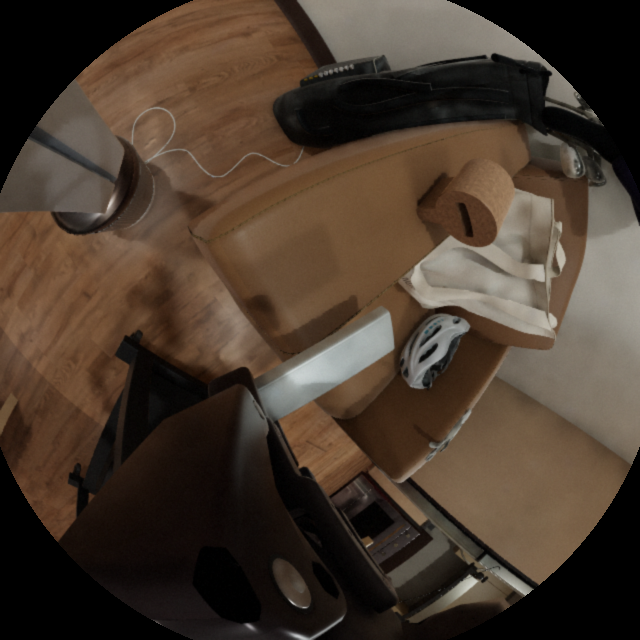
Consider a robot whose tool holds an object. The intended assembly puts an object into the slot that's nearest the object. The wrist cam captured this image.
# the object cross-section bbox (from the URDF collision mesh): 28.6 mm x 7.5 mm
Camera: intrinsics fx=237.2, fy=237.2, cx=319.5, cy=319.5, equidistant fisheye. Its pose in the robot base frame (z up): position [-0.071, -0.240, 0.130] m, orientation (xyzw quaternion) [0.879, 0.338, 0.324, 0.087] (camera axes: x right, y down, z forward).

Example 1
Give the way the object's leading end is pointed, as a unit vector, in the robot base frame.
[0.34, 0.93, 0.12]
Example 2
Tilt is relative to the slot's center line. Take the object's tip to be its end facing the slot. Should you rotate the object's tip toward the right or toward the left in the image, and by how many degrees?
Toward the left, 17.2°
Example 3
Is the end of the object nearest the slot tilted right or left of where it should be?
right
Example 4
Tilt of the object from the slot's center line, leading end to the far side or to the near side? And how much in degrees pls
Far side, 12.0°
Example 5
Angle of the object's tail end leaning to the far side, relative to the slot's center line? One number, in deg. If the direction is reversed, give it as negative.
-12.0
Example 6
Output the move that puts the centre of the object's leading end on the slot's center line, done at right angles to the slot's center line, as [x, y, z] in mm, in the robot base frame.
[0.0, 0.0, -0.7]
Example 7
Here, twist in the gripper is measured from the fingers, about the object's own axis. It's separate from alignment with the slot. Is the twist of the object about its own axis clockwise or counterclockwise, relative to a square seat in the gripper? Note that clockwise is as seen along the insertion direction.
Clockwise
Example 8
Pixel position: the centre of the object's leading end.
(389, 329)
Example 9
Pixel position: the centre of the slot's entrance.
(465, 220)
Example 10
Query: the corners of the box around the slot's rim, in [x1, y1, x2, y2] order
[455, 202, 473, 237]
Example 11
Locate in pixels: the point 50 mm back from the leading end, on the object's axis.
(307, 379)
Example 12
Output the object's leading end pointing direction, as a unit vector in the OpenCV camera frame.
[0.86, -0.48, 0.18]
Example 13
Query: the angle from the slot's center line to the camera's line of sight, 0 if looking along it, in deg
45.5°
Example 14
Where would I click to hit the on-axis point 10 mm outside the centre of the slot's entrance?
(459, 229)
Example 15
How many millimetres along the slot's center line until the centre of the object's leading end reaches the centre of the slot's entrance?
94.6 mm
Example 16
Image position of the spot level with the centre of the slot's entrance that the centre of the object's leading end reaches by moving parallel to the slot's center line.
(466, 220)
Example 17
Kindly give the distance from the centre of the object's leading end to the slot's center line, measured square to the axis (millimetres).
0.7 mm
